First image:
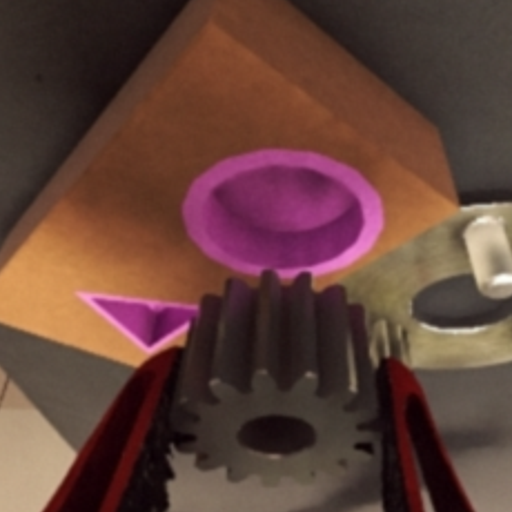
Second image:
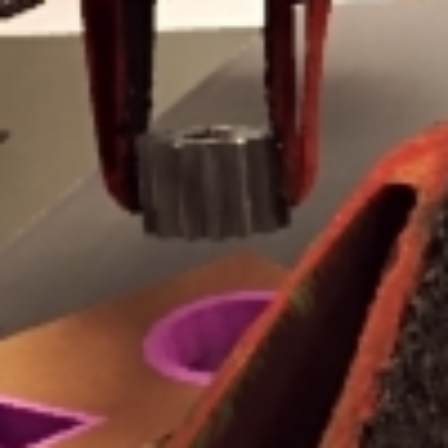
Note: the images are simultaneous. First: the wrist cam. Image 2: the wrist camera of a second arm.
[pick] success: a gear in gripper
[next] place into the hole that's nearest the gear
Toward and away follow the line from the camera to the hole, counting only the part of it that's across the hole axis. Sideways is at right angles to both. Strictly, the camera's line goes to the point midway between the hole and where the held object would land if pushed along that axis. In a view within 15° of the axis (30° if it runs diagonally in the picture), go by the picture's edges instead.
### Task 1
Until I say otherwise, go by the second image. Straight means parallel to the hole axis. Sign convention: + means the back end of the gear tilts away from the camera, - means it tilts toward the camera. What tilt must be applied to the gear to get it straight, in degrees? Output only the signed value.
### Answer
-10

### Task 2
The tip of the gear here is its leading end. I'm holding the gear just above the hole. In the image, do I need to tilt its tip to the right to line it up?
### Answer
Yes
